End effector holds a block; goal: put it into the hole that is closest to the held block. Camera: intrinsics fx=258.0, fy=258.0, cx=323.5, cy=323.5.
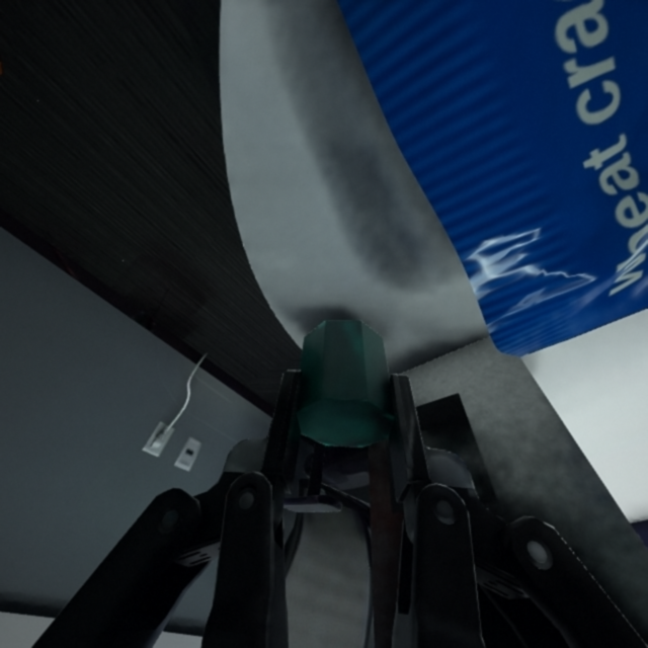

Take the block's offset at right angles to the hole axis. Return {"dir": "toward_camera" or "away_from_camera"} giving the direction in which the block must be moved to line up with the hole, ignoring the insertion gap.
{"dir": "toward_camera"}

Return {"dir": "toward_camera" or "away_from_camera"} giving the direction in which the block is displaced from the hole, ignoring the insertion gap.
{"dir": "away_from_camera"}

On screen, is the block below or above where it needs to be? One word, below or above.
above

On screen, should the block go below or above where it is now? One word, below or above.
below

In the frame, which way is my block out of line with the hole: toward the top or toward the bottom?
top

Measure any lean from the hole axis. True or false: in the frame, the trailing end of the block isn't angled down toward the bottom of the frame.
False
